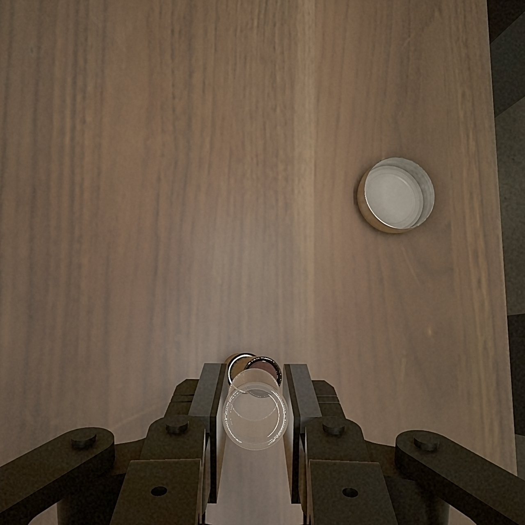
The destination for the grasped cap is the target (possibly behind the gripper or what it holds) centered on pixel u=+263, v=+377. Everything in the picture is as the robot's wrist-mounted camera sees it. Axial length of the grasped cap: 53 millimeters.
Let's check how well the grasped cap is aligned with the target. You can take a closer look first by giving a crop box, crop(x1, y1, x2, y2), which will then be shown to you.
crop(190, 340, 290, 440)
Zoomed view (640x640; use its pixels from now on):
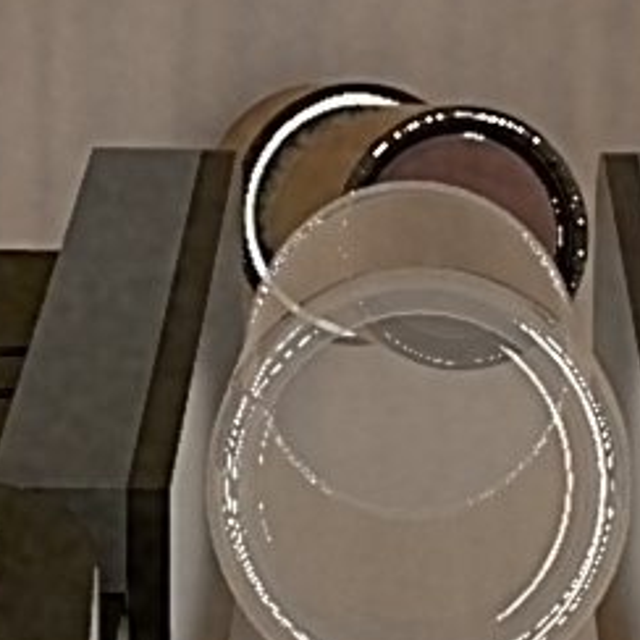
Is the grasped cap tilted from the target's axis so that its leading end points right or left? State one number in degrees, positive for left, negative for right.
-9.3
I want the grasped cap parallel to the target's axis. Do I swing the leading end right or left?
Left
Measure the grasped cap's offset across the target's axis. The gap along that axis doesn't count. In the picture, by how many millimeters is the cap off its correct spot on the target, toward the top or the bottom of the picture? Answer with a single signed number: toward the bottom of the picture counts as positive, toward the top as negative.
+6 mm
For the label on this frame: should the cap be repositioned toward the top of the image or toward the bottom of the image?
Top
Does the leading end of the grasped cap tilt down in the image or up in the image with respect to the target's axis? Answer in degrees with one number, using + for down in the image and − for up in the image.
-1.8
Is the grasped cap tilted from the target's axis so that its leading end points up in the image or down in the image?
Up
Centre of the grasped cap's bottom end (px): [411, 345]
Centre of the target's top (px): [473, 239]
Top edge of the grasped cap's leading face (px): [411, 180]
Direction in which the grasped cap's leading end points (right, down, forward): [-0.02, 0.14, 0.99]
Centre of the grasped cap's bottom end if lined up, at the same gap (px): [481, 241]
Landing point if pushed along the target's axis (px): [404, 342]
